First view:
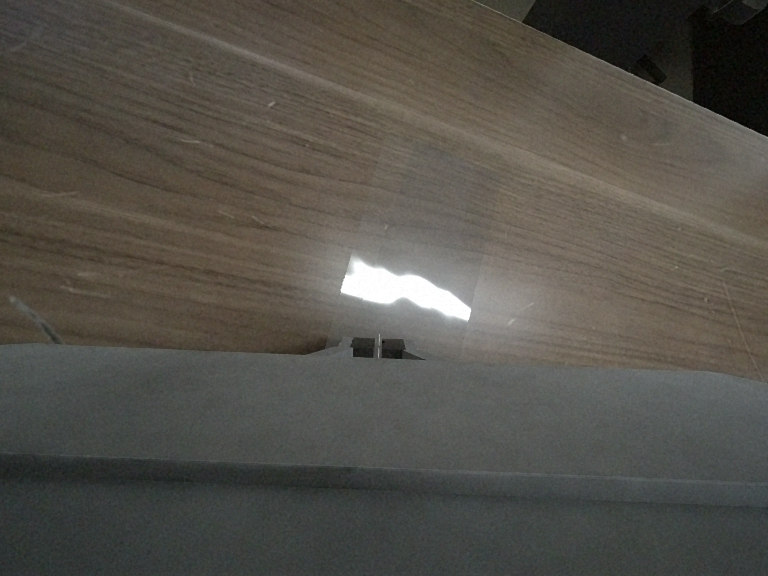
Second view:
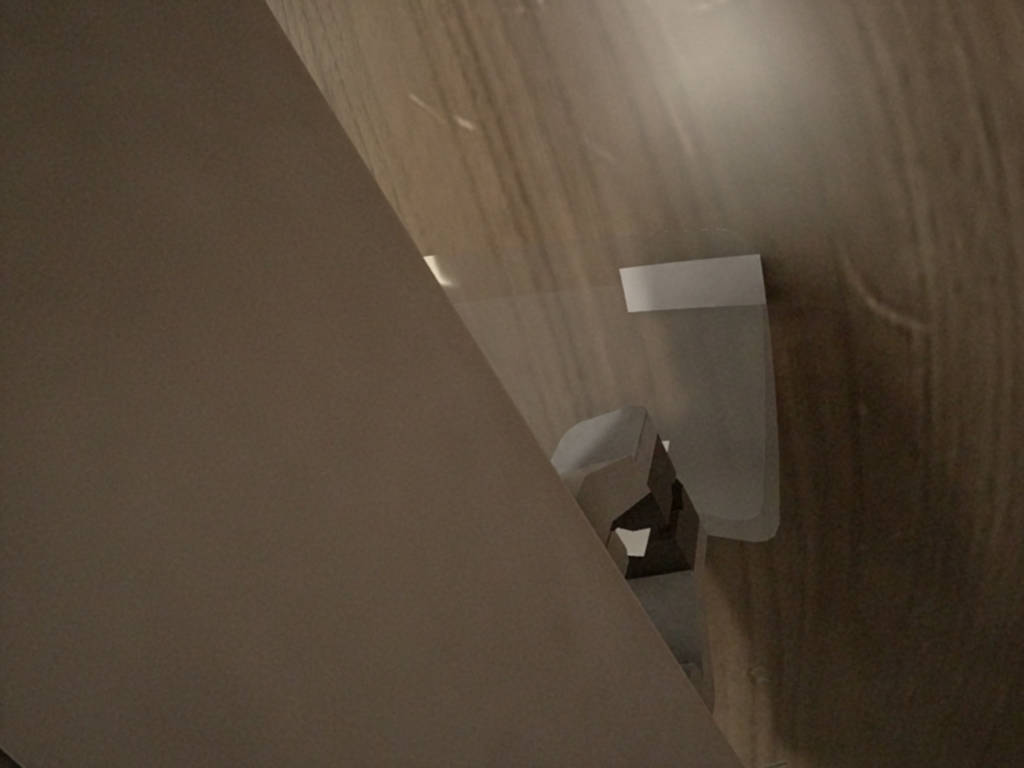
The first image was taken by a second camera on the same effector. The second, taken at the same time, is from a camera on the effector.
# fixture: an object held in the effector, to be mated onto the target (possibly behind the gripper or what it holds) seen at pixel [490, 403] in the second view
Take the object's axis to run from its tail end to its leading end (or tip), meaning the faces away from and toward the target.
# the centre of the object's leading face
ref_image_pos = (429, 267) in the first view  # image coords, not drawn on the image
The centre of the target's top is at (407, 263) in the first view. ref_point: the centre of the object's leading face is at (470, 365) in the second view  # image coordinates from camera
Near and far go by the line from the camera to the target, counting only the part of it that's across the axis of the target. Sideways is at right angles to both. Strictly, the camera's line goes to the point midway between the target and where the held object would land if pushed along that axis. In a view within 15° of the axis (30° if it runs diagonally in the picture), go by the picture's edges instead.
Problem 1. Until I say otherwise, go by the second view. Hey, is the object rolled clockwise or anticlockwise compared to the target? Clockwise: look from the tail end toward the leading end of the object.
clockwise
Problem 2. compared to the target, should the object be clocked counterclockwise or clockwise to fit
counterclockwise
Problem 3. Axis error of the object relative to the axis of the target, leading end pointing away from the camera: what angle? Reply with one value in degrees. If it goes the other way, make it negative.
-0.8
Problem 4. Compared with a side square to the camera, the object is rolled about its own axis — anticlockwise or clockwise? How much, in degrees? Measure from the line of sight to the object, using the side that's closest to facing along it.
22.4 degrees clockwise
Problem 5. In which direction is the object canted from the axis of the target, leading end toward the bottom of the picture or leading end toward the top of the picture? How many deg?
0.9 degrees down
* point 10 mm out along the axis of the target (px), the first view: (413, 258)
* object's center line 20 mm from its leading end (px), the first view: (445, 257)
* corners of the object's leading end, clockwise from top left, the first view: (417, 136), (501, 175), (444, 421), (332, 390)
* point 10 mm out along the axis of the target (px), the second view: (465, 419)
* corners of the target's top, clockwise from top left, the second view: (318, 315), (761, 252), (781, 546), (373, 468)
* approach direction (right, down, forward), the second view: [0.61, -0.39, 0.69]
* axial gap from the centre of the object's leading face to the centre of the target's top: 2.6 mm
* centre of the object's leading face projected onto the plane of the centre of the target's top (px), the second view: (476, 362)
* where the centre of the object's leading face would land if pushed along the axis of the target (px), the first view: (427, 268)
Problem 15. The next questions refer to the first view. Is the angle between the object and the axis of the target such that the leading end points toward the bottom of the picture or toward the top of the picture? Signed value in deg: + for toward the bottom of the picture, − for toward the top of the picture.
0.9
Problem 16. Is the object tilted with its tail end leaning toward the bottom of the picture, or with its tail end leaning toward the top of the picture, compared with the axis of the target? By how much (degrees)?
0.9 degrees up
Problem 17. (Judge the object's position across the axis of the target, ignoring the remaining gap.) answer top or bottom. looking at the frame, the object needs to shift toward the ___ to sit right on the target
top
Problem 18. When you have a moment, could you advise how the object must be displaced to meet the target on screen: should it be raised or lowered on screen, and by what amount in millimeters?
Raised, 2.4 mm
